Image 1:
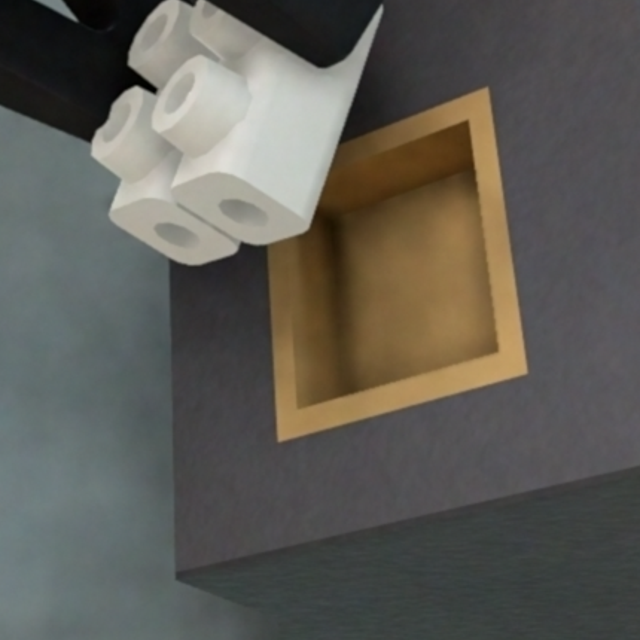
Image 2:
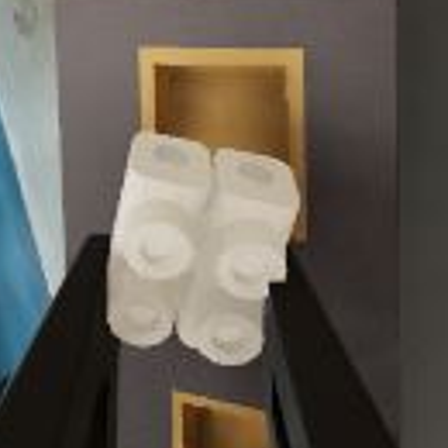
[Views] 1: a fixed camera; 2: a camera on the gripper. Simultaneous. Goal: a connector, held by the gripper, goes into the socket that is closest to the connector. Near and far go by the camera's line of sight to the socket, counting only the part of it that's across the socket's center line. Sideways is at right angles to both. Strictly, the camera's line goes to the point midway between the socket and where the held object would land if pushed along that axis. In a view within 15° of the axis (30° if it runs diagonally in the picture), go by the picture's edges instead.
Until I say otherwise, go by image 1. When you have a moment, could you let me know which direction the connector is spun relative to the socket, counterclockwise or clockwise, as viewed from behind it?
Clockwise

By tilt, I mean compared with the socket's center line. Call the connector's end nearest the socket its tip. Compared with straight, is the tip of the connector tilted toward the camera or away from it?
The tip is tilted 21° toward the camera.

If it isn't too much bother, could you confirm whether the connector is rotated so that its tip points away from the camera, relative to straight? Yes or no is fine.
No

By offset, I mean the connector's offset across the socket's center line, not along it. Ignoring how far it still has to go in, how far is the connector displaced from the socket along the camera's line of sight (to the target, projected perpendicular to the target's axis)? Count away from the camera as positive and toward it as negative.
+4 mm

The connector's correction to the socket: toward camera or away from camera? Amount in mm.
Toward camera, 4 mm.

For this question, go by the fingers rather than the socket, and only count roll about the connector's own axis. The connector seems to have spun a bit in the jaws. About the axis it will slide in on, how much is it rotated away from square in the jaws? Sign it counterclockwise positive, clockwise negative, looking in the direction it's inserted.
-15°

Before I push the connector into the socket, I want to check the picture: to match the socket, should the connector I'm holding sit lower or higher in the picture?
lower
